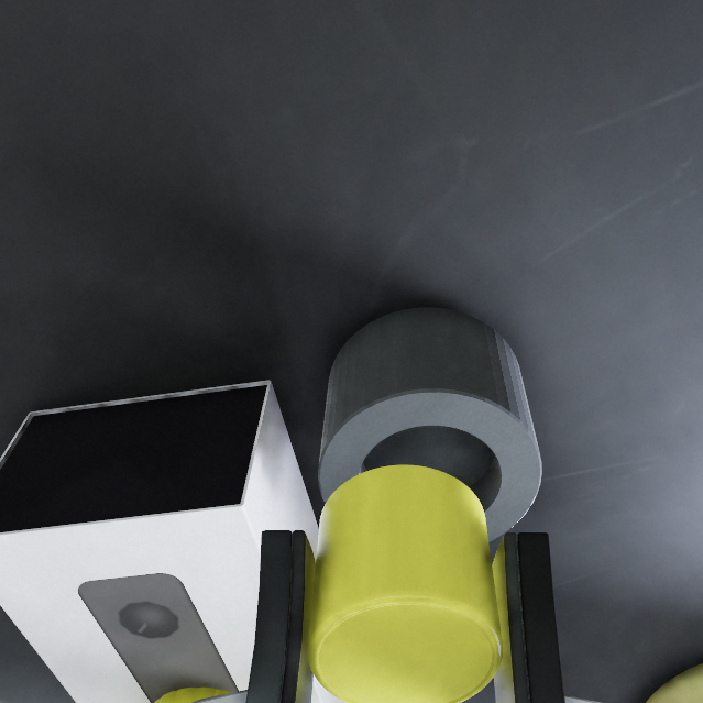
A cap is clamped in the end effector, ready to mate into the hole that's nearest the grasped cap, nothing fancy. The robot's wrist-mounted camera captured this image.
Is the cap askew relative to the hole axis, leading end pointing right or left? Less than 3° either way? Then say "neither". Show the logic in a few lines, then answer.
Leading end at (402, 527)
20 mm back along its center line: (404, 615)
If it were straight, that would be at (404, 616)
The difference has a component of 0.7 px right
At about 6.17 px/mm, that's 0.7 / 6.17 = 0.1 mm
Its tail end leans asin(0.1 / 20) = 0° that way
Answer: neither
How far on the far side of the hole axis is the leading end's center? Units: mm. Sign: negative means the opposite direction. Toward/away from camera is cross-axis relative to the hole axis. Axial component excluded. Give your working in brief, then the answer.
Leading end at (402, 527), hole at (430, 481)
Gap along the axis ≈ 26.1 mm
Pushed straight in, it lands at (401, 438)
Its miss has a component of 44.4 px closer to the camera
Scale that way ≈ 3.53 px/mm
Offset = 44.4 / 3.53 = 12.6 mm
Answer: -12.6
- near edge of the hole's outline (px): (429, 425)
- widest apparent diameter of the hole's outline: 143 px
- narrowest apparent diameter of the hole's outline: 106 px
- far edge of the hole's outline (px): (431, 531)
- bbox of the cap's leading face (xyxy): [320, 464, 485, 583]
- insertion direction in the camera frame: [-0.02, -0.63, 0.78]
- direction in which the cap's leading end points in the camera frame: [-0.02, -0.61, 0.79]
